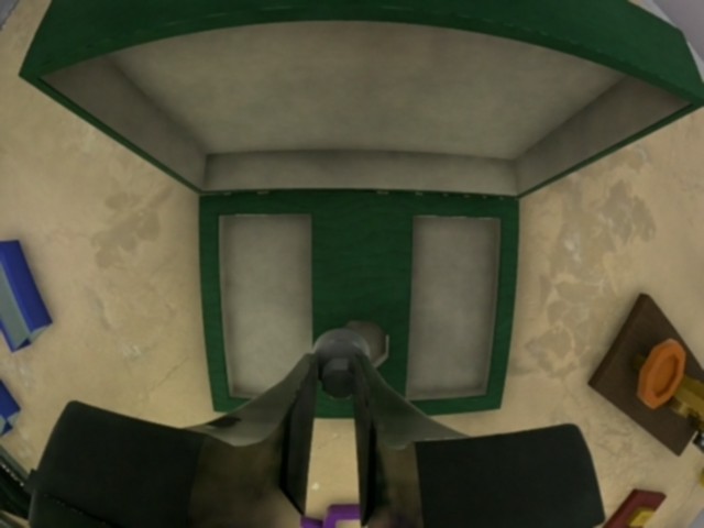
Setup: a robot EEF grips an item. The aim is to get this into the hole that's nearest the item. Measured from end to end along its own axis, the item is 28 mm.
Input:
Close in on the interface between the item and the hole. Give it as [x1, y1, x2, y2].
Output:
[240, 270, 420, 450]
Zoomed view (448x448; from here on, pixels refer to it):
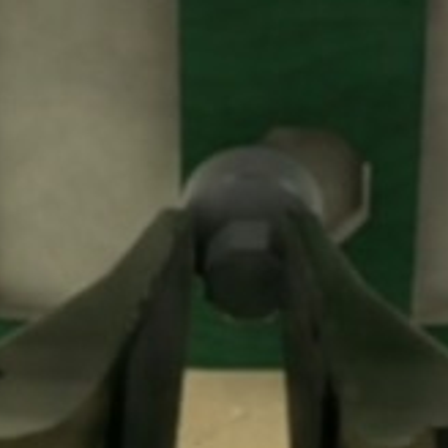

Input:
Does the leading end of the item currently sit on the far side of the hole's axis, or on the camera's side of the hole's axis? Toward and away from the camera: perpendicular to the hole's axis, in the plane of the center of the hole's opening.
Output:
camera's side

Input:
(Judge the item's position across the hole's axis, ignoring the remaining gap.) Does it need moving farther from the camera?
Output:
Yes.

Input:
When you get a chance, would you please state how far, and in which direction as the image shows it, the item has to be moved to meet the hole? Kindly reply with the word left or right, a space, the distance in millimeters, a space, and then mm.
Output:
right 10 mm

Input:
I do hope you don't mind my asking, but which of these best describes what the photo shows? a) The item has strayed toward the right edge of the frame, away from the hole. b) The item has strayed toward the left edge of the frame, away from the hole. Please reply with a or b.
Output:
b

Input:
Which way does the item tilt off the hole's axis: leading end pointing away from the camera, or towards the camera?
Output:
towards

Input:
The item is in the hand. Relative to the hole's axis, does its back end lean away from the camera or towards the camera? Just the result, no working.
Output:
away

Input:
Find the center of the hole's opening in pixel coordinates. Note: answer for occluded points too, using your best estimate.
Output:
(300, 194)

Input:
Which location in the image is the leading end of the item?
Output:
(251, 207)

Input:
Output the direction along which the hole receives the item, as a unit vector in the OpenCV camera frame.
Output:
[-0.02, -0.11, 0.99]

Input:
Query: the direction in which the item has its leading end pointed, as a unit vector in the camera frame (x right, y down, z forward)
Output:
[-0.01, -0.23, 0.97]

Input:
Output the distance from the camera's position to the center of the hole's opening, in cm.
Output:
18.5 cm

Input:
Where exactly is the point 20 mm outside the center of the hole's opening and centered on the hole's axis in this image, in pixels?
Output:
(306, 230)

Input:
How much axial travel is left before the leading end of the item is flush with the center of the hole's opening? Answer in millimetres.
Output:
21 mm

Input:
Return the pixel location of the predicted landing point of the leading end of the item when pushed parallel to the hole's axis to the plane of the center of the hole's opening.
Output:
(252, 171)
